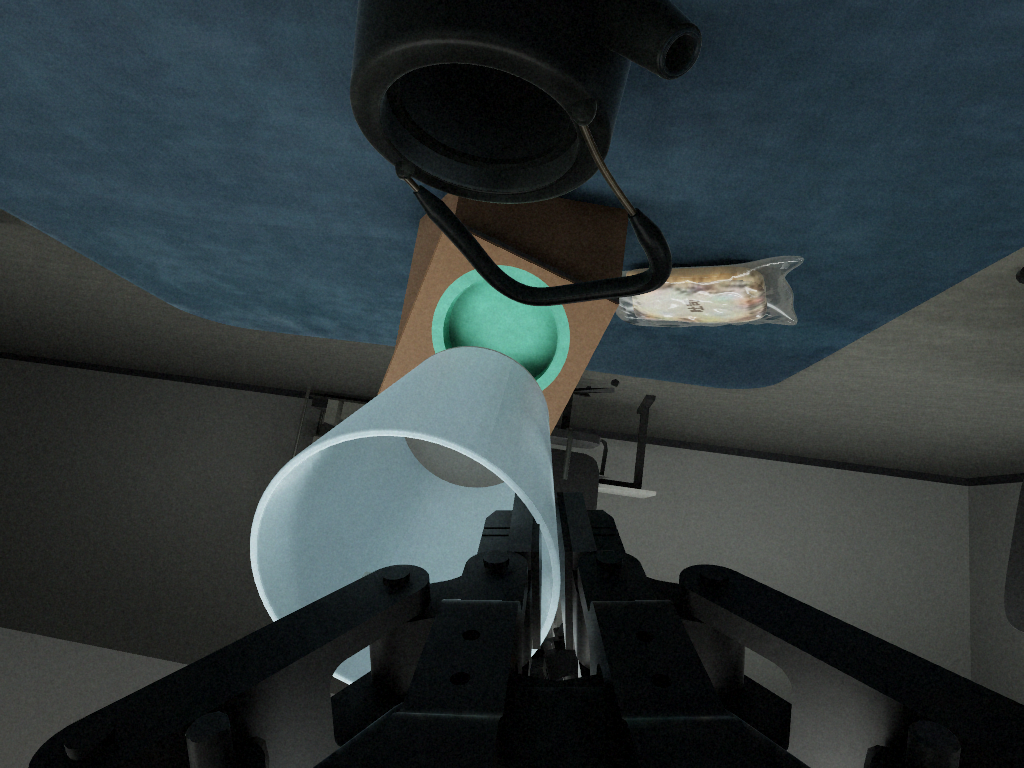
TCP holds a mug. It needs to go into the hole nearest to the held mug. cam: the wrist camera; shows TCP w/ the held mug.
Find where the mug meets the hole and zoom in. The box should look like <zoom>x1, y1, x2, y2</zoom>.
<zoom>290, 200, 730, 640</zoom>
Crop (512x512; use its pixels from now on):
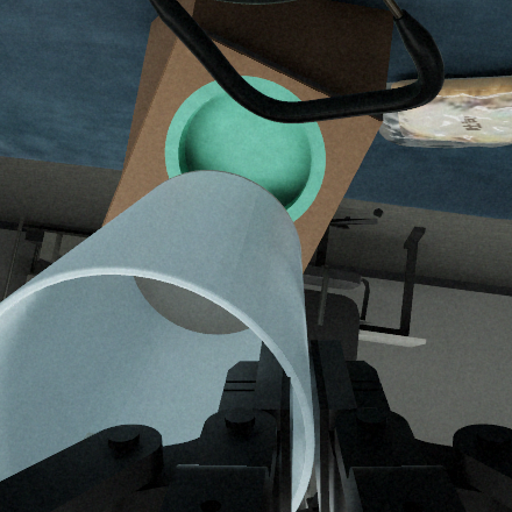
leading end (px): (212, 255)
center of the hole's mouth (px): (243, 158)
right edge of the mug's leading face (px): (301, 258)
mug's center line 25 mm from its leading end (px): (200, 283)
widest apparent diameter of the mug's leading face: 178 px
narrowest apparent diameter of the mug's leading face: 163 px
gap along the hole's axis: 93.2 mm
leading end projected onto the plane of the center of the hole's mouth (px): (255, 188)

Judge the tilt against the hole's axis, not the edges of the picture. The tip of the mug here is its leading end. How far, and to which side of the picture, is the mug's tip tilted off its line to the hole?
3.4° to the left

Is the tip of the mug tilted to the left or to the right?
The tip is tilted to the left.

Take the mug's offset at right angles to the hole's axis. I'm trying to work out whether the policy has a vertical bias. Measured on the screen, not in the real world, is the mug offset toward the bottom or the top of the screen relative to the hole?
Bottom

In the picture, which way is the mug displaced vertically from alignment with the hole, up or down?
Down

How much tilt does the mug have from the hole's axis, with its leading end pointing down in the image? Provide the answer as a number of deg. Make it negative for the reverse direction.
-0.5

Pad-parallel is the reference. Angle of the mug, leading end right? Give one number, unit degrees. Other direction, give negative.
+3.4
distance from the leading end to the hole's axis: 15.7 mm
